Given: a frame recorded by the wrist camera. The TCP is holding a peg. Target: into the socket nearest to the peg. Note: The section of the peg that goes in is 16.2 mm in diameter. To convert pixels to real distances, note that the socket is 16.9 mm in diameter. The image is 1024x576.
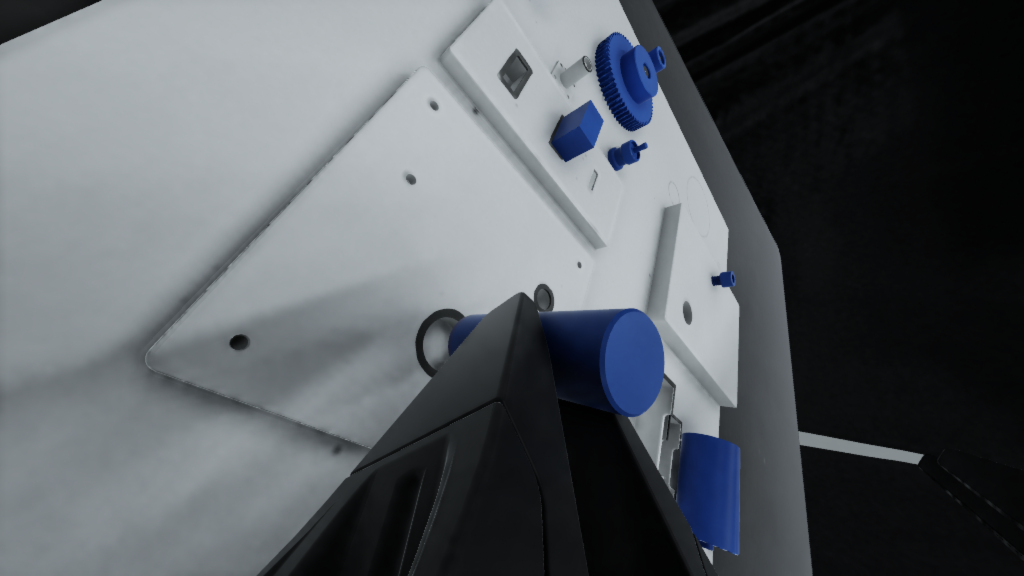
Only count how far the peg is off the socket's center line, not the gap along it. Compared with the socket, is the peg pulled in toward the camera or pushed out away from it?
Pulled in
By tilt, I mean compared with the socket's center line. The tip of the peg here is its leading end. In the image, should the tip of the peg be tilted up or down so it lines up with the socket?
down
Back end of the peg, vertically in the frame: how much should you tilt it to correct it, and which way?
3.2°, up
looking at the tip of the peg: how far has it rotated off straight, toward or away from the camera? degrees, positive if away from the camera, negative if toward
+6.6°
